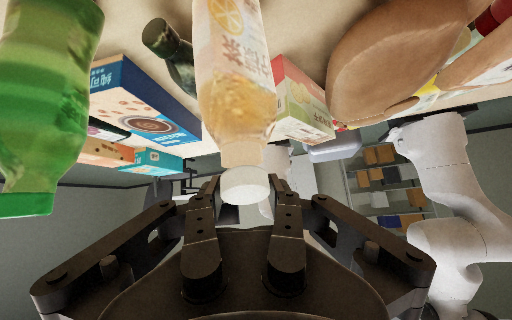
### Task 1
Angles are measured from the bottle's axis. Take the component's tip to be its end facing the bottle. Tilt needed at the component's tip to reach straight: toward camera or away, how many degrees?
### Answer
Toward, 20°
